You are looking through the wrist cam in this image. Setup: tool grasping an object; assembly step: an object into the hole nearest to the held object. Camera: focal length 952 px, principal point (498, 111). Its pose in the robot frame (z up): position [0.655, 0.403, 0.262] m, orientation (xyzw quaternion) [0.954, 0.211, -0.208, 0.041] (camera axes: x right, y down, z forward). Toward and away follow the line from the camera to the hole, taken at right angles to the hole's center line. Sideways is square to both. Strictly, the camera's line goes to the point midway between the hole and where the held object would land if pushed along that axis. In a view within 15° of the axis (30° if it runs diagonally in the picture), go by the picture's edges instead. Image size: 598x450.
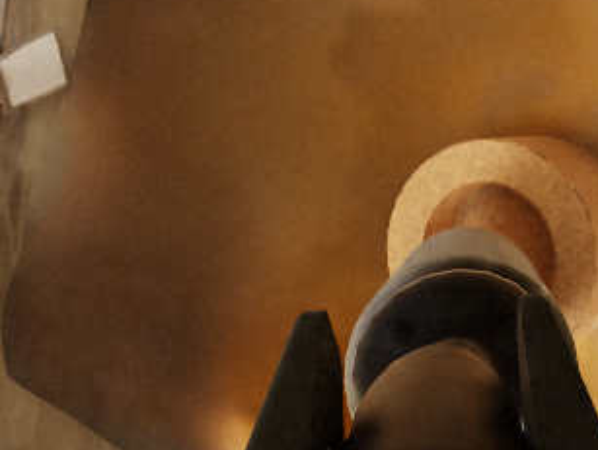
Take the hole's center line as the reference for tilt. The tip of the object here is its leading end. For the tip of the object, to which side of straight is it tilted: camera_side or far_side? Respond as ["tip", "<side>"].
["tip", "far_side"]

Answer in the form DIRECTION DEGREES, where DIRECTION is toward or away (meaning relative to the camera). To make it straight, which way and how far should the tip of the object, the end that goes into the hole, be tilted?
toward 26

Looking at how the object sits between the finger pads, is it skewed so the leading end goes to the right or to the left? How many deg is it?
0 degrees

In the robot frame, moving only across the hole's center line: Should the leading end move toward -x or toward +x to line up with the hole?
-x

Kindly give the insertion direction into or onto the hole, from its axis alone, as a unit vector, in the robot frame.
[0.00, 0.00, -1.00]

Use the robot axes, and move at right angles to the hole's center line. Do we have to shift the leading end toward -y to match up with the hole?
no

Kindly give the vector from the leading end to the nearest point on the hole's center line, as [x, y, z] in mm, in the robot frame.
[-5.5, 9.6, 0.0]

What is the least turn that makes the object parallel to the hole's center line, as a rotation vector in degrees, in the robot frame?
[14, -23, 0]
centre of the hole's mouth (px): (486, 254)
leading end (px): (467, 302)
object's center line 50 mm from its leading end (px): (470, 334)
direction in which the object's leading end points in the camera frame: [-0.05, 0.06, 1.00]
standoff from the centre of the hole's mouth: 14 mm
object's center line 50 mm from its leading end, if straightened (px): (369, 340)
